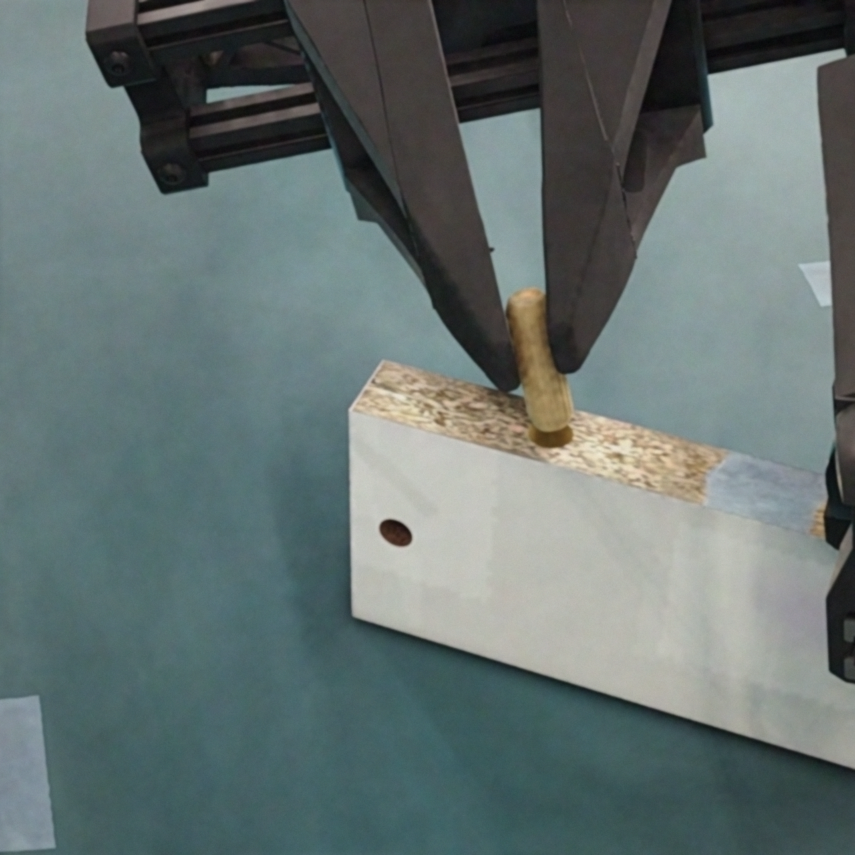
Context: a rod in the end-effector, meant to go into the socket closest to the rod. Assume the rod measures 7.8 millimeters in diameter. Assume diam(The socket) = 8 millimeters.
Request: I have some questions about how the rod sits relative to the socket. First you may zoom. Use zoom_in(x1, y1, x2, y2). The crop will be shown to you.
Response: zoom_in(390, 240, 690, 540)
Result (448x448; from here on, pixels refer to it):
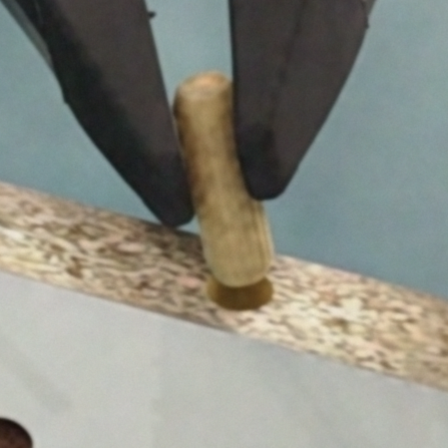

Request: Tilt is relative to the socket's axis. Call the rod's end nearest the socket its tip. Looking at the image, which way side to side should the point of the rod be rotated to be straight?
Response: Left

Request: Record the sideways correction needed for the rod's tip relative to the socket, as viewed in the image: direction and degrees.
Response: Left, 15°

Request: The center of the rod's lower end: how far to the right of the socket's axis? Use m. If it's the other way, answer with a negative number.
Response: 0.0002

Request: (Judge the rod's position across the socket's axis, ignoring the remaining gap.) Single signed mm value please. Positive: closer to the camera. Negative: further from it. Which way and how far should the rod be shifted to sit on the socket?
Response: -1.8

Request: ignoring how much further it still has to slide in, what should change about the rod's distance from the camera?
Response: make it farther

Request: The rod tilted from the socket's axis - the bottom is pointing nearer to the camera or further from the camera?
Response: nearer

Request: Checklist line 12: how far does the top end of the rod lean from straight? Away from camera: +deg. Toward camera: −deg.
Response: 9°
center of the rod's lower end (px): (243, 272)
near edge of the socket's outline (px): (237, 313)
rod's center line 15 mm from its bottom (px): (218, 160)
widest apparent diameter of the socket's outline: 69 px
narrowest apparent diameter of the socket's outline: 45 px
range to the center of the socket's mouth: 31.9 cm
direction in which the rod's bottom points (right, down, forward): [0.22, 0.84, 0.50]
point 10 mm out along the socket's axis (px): (246, 224)
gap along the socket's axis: 0.0042 m
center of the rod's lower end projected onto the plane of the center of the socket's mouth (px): (241, 300)
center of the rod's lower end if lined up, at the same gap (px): (242, 262)
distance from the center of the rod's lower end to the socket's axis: 0.0018 m
